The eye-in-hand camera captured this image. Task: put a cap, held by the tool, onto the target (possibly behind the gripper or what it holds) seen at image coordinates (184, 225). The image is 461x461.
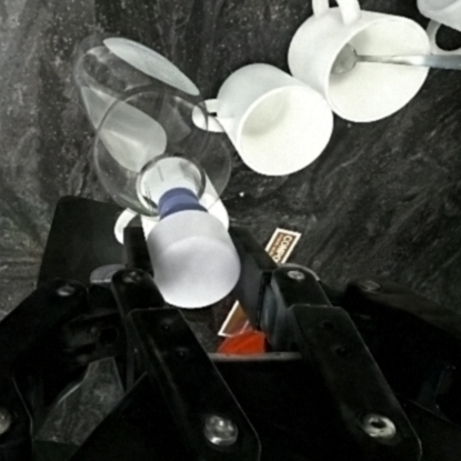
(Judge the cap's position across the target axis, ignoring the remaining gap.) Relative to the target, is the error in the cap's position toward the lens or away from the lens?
Away from the lens

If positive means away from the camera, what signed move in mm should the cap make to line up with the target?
-3 mm

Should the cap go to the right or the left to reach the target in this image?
The right
